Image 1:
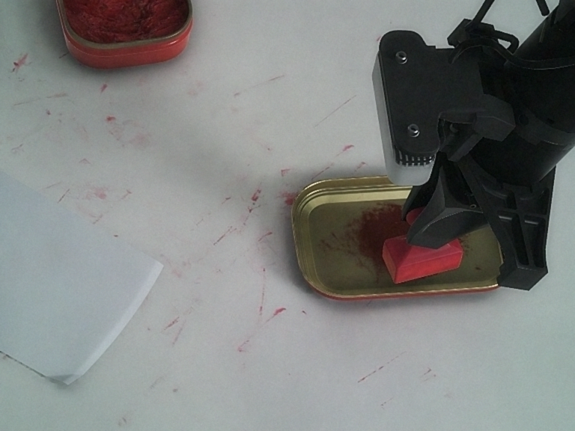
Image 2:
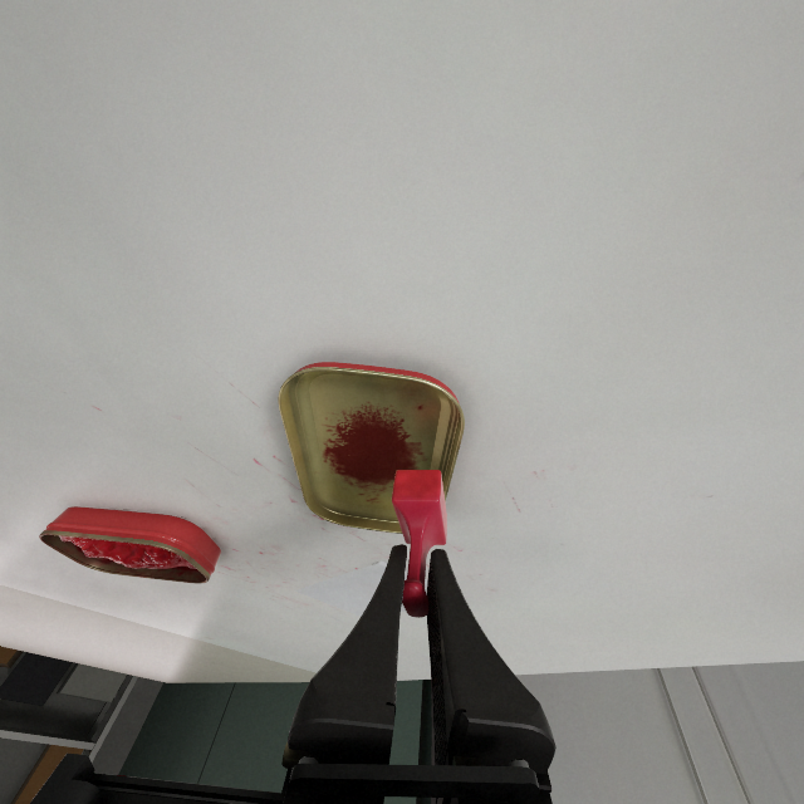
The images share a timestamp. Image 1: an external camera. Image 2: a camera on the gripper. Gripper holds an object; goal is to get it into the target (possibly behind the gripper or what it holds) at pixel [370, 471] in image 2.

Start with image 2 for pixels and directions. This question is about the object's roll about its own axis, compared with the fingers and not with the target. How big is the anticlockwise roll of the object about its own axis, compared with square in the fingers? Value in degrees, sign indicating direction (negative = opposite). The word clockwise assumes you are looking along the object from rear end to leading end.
12

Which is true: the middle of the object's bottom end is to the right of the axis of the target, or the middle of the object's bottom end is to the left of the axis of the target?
right

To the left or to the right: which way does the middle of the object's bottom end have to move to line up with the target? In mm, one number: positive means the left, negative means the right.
29

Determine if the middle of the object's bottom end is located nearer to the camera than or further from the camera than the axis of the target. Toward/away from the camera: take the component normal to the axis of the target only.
nearer

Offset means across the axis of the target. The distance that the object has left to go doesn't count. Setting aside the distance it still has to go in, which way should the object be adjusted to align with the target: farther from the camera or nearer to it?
Farther

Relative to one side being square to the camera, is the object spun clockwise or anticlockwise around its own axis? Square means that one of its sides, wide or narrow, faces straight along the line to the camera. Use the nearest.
anticlockwise
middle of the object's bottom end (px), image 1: (420, 261)
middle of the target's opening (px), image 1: (406, 232)
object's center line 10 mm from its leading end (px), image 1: (422, 252)
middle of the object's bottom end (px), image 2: (423, 493)
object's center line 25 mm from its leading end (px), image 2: (419, 542)
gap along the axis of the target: 11 mm
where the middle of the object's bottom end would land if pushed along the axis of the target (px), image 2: (424, 475)
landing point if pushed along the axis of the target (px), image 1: (418, 271)
